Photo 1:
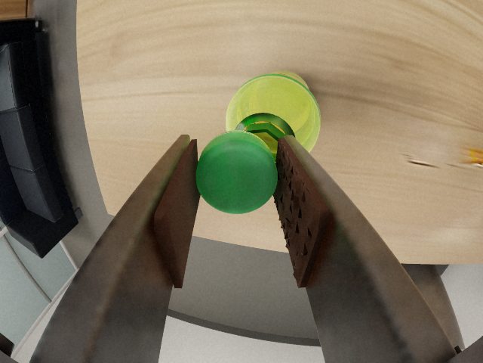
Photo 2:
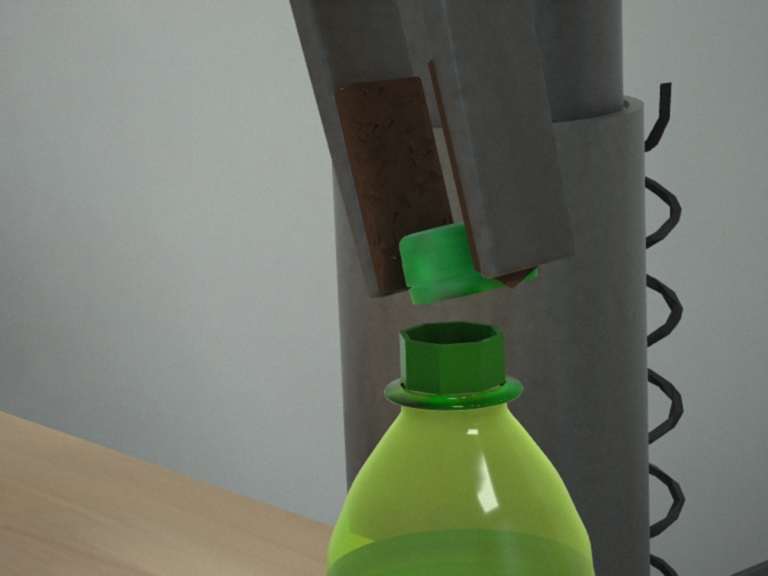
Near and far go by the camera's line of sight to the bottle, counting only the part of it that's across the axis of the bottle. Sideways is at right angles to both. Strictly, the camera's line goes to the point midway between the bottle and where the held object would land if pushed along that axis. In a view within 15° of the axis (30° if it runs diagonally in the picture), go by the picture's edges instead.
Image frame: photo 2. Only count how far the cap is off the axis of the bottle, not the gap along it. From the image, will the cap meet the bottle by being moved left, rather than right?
Yes

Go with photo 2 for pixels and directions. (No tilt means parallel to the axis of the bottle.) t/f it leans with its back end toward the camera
false

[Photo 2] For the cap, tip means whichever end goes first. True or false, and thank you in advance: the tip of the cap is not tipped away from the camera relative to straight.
True

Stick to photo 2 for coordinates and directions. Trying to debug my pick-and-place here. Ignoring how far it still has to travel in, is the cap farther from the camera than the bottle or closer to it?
Closer

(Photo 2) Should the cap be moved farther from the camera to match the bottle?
Yes

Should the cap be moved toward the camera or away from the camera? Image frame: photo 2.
away from the camera

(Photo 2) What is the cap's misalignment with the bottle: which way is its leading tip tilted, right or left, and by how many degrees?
Right, 11 degrees

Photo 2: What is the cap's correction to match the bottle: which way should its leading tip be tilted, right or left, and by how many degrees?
Left, 11 degrees
